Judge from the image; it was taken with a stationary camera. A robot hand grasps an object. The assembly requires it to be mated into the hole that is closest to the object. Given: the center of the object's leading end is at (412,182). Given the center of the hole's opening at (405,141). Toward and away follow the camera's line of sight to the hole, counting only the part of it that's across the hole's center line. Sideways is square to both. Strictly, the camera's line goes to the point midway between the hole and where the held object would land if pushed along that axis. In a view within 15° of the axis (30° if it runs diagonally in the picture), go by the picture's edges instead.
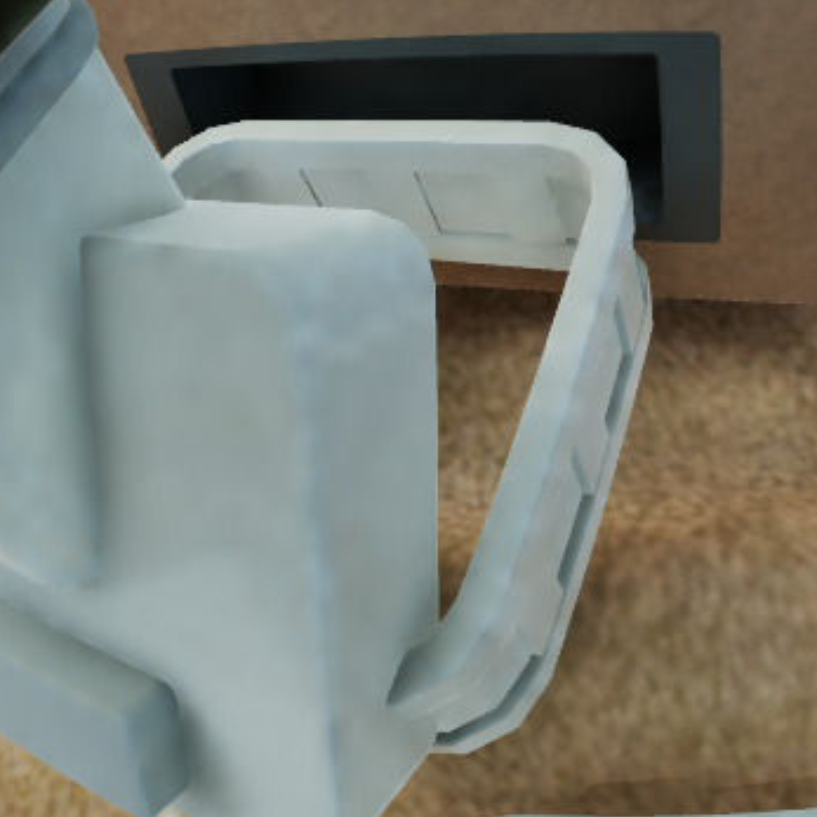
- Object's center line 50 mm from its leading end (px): (273,472)
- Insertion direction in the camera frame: [0.32, -0.61, 0.73]
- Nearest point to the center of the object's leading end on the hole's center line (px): (395,160)
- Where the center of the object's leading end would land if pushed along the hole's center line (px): (423,163)
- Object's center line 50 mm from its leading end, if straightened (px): (281,436)
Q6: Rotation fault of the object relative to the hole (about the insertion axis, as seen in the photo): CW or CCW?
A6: CCW
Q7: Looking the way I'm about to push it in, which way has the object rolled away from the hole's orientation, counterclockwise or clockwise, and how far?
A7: Counterclockwise, 4°.
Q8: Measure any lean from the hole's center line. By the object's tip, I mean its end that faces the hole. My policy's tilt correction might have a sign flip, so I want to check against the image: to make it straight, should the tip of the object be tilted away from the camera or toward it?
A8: The tip should be tilted away from the camera.
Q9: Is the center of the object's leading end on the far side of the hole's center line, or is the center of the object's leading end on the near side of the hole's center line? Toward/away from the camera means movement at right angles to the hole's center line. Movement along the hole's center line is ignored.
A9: Far side
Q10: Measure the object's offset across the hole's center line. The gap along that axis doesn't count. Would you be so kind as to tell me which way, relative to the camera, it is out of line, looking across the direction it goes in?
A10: Away from the camera
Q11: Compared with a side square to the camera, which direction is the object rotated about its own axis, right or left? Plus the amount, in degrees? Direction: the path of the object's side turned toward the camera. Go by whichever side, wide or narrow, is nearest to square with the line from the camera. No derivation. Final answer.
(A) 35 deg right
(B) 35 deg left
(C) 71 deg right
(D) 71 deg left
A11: B
